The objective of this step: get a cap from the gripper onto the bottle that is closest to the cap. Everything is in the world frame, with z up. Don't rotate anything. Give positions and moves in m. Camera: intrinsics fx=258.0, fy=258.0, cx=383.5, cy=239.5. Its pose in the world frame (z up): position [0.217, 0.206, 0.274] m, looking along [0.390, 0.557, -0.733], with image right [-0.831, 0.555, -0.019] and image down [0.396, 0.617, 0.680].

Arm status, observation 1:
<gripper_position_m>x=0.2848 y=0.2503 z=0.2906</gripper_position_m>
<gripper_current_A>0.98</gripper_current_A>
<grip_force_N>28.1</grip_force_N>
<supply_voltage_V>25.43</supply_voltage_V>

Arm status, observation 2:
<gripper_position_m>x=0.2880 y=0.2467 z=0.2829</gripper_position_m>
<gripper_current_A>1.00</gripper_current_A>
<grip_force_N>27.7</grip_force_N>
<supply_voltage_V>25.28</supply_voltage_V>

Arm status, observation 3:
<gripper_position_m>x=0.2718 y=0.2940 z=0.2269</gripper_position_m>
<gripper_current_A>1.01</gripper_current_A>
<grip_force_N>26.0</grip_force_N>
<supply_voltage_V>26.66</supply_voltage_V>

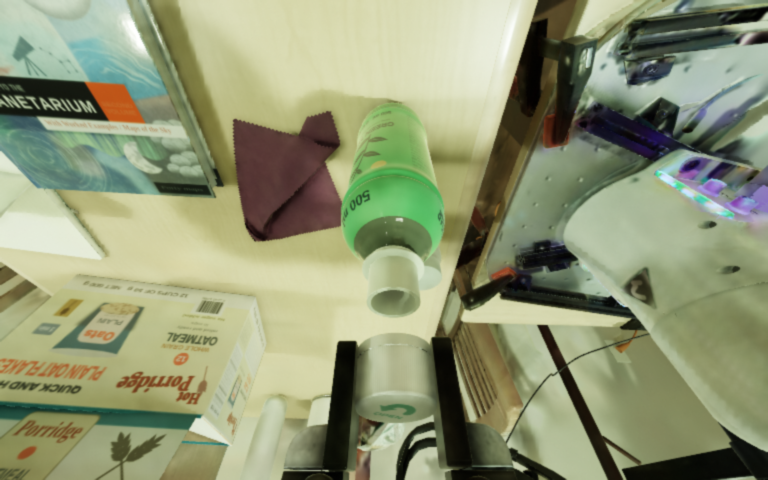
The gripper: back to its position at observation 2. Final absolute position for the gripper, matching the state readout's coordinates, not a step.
x=0.2880 y=0.2467 z=0.2829
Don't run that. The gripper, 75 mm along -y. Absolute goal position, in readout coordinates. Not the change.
x=0.2718 y=0.2190 z=0.2269
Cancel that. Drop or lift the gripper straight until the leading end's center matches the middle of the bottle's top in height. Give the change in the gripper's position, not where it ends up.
x=0.0000 y=0.0000 z=-0.0217
